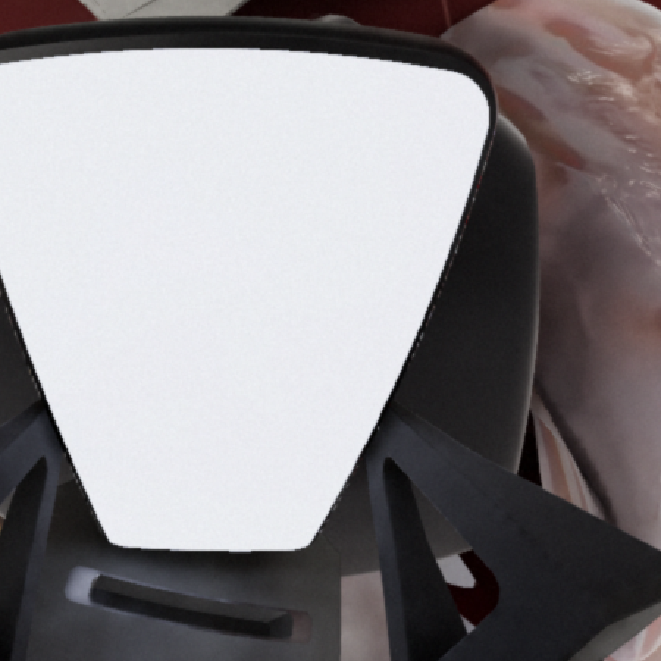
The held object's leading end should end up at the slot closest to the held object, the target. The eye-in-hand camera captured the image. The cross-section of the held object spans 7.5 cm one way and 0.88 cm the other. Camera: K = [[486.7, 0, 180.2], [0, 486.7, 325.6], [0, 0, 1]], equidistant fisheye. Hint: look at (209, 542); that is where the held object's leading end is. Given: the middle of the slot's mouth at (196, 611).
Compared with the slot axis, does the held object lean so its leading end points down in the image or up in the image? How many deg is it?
0.9° up
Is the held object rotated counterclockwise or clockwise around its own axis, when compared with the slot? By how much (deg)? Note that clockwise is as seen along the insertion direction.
5.8° counterclockwise
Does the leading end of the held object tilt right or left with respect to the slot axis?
Right
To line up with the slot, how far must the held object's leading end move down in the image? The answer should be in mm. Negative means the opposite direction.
24.6
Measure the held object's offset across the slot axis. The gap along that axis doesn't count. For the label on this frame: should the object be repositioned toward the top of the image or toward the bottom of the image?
Bottom
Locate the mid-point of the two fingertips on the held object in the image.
(214, 419)
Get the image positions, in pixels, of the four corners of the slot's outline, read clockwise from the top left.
(93, 572), (293, 612), (292, 640), (86, 601)
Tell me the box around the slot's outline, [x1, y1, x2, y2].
[86, 572, 293, 640]
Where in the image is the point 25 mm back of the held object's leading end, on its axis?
(210, 517)
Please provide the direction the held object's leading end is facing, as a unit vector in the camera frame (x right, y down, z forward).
[0.03, 0.71, 0.71]
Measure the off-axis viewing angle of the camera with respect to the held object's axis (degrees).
19.4
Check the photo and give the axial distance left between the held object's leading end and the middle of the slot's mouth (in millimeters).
9.7
